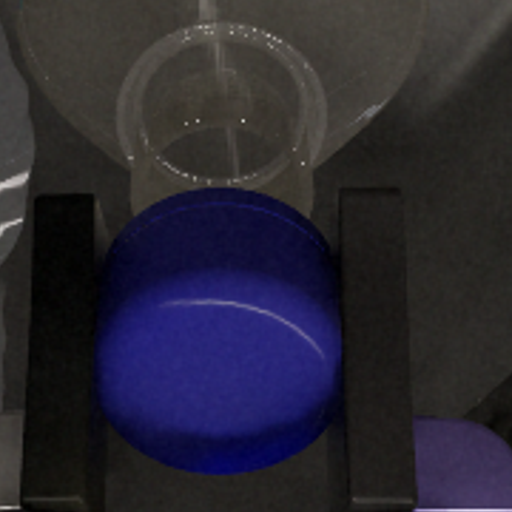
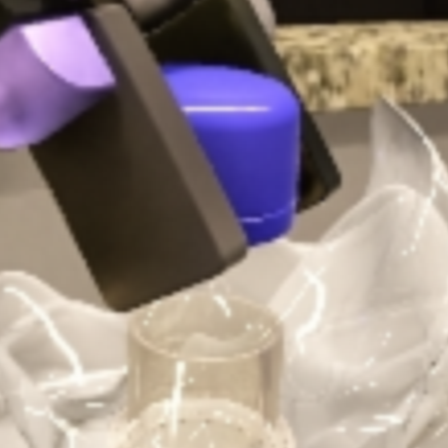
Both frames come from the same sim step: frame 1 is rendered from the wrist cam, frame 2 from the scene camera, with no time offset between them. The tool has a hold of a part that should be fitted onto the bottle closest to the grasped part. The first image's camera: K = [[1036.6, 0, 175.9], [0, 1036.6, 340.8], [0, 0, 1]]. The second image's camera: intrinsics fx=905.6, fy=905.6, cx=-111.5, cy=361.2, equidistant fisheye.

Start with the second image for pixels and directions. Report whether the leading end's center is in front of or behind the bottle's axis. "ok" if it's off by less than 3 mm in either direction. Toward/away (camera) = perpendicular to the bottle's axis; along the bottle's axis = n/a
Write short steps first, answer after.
The second image: leading end at (196, 210), bottle at (205, 325)
The first image: leading end at (219, 291), bottle at (221, 197)
Let g be the gap along the axis, d the offset away from the second image's camera, and s the offset to the right in the second image
s ≈ -1.7 mm
In the second image it looks 17.0 mm out along the axis: 0.9 g + 0.43 d = 17.0
In the first image it looks -0.4 mm across the axis (right is positive): -0.87 d - 0.49 s = -0.4
Solving: g = 18.2 mm, d = 1.4 mm
Answer: ok

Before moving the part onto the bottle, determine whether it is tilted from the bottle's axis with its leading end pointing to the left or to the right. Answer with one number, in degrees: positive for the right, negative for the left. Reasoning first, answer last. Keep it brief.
Leading end at (196, 210)
10 mm back along its center line: (199, 146)
If it were straight, that would be at (195, 146)
The difference has a component of 4.0 px to the right
At about 6.76 px/mm, that's 4.0 / 6.76 = 0.6 mm
Its rear end leans asin(0.6 / 10) = 3° that way, so its leading end points to the left
Answer: -3

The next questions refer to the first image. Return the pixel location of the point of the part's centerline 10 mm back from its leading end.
(219, 339)

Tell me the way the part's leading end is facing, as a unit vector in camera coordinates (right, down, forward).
[0.03, -0.60, 0.80]

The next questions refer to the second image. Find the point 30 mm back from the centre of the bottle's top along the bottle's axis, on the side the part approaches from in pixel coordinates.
(206, 137)

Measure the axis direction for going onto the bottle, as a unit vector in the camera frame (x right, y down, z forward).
[0.13, 0.88, 0.45]

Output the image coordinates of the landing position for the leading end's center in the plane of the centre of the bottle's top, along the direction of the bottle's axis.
(195, 321)

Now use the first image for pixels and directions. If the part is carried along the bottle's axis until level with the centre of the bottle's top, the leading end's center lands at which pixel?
(218, 210)
